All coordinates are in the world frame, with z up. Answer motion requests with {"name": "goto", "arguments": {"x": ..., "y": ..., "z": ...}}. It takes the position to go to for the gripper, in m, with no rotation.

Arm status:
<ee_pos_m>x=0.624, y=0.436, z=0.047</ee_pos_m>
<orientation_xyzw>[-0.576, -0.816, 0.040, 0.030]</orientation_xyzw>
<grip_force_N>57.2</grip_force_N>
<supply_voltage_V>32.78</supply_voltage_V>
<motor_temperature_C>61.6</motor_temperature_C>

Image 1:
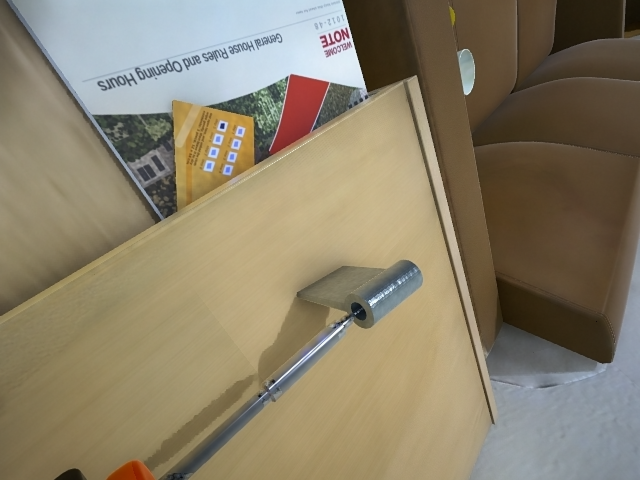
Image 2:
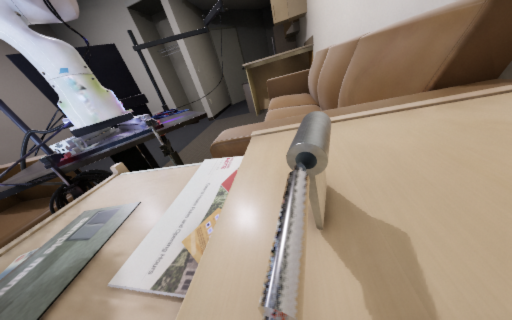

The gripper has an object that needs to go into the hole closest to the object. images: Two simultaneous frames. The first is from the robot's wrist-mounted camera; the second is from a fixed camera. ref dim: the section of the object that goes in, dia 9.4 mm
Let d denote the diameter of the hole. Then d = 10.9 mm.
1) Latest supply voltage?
32.78 V
